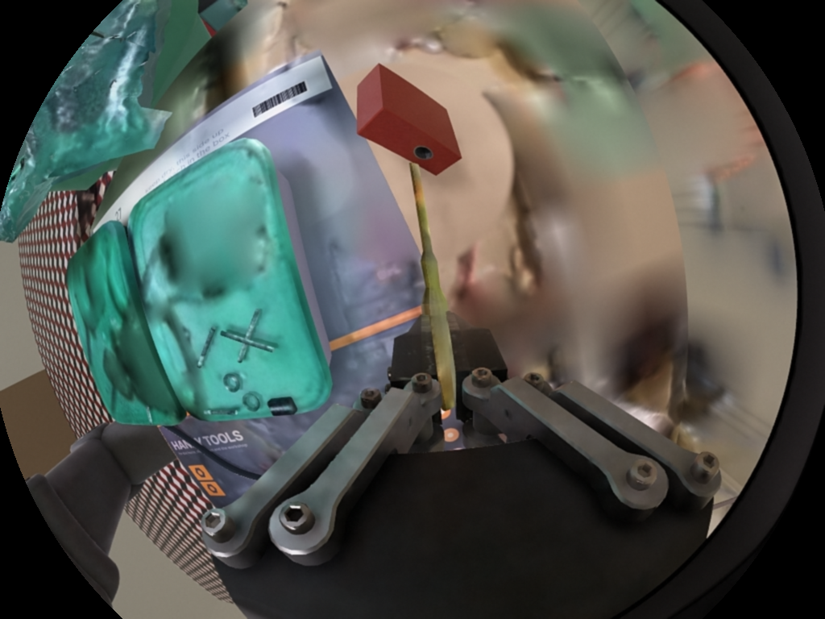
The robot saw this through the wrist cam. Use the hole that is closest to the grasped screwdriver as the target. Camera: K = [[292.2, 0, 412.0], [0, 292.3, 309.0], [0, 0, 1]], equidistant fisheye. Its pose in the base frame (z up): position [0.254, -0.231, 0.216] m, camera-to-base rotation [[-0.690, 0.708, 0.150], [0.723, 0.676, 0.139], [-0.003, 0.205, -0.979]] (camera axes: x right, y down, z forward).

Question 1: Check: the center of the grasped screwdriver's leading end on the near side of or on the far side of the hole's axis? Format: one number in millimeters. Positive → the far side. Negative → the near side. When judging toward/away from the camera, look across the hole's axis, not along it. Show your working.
Leading end at (413, 164), hole at (423, 153)
Gap along the axis ≈ 2.5 mm
Pushed straight in, it lands at (413, 160)
Its miss has a component of 5.8 px to the far side
Scale that way ≈ 1.33 px/mm
Offset = 5.8 / 1.33 = 4.4 mm
Answer: 4.4

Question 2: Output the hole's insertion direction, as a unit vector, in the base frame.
[-0.56, -0.70, -0.45]

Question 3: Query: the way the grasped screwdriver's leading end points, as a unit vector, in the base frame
[-0.61, -0.77, -0.19]

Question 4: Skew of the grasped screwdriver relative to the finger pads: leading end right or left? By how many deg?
Left, 2 deg

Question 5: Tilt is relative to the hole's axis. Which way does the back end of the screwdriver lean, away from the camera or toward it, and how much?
Away from the camera, 15 degrees.

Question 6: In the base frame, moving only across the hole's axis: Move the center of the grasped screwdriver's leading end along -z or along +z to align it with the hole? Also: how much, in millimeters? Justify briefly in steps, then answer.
Move right ≈ 5.7 mm, along [-0.80, 0.60, 0.07]
Move to the far side ≈ -4.4 mm, along [0.22, 0.39, -0.89]
z: 5.7 × 0.07 + -4.4 × -0.89 = 4.3 mm
Answer: +z, 4.3 mm

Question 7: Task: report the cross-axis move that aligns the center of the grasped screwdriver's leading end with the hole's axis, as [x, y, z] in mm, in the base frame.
[-5.5, 1.7, 4.3]
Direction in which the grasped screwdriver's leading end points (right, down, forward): [-0.13, -0.99, -0.01]
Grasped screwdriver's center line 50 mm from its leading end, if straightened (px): (427, 249)
